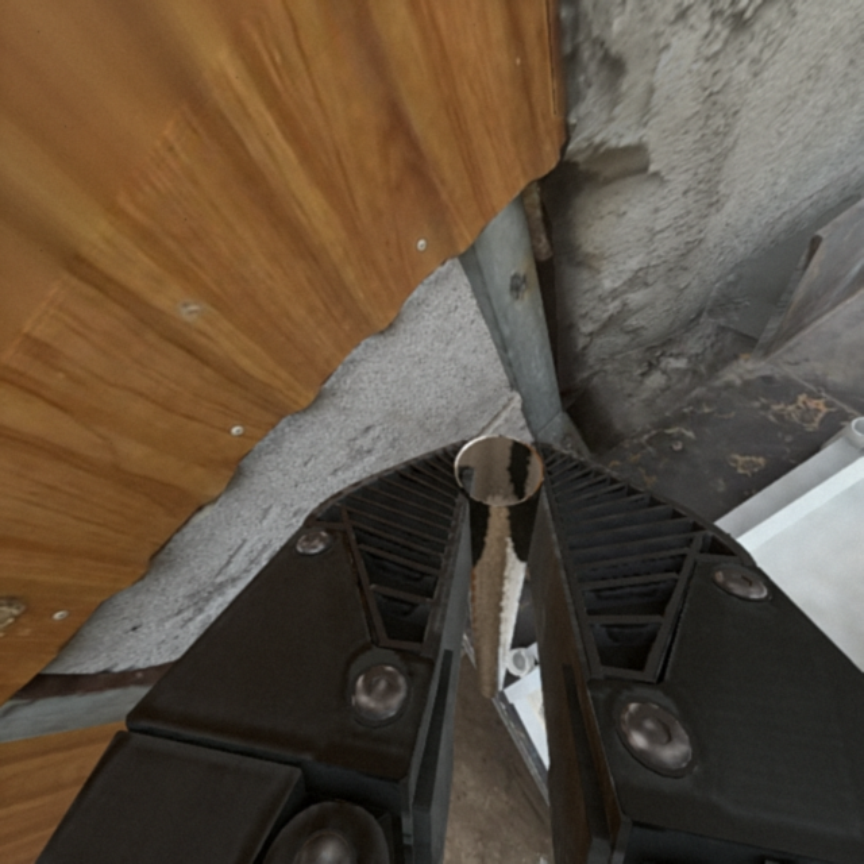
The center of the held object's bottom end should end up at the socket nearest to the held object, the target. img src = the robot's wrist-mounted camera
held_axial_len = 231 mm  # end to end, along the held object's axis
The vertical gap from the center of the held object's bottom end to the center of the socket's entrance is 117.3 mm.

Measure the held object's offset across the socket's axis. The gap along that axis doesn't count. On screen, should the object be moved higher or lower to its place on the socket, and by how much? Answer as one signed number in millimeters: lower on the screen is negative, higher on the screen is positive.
+6 mm
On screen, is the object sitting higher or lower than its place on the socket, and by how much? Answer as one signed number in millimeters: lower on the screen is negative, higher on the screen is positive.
-6 mm
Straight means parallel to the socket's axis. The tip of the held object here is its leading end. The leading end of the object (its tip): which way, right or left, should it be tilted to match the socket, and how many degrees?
Right, 13°
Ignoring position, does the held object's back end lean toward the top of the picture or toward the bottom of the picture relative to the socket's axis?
up
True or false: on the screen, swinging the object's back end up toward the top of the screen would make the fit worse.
True
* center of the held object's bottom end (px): x=489, y=683
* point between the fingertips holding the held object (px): x=503, y=487
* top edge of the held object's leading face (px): x=488, y=668
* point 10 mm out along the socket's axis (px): x=515, y=662
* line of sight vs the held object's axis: 8°
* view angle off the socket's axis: 9°
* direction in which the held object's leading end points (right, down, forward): [0.11, 0.66, 0.74]
